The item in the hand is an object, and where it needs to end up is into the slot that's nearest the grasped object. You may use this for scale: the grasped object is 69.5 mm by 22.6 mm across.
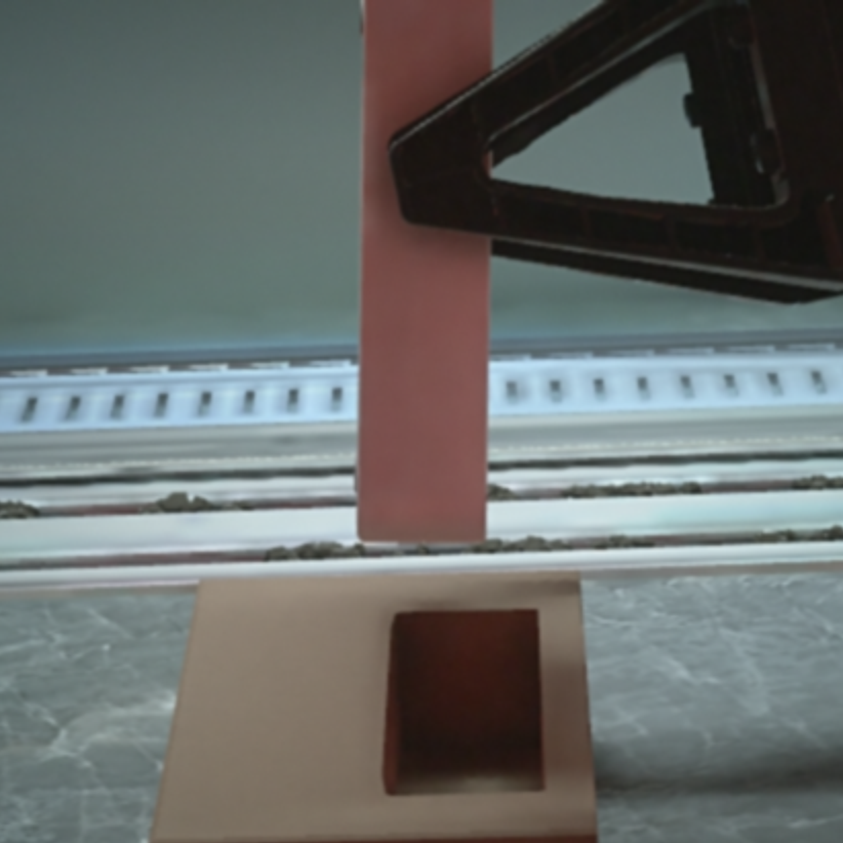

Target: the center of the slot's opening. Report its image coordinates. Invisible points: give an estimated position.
(464, 696)
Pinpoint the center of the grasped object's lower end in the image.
(424, 543)
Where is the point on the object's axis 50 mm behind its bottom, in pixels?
(428, 263)
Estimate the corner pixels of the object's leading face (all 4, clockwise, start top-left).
(356, 543), (368, 540), (485, 542), (486, 545)
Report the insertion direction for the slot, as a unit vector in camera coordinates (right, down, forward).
[0.03, 0.92, 0.39]
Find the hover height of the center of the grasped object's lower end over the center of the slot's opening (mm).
24.3 mm
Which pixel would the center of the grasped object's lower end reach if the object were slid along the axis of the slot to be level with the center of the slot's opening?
(429, 666)
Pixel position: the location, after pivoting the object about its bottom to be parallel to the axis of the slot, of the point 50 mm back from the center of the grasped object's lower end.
(414, 277)
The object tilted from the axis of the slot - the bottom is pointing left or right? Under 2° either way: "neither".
left
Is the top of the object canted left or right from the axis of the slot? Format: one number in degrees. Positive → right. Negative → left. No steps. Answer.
3
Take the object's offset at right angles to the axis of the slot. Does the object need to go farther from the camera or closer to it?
Closer to the camera, by 13.3 mm.
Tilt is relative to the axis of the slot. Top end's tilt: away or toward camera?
away
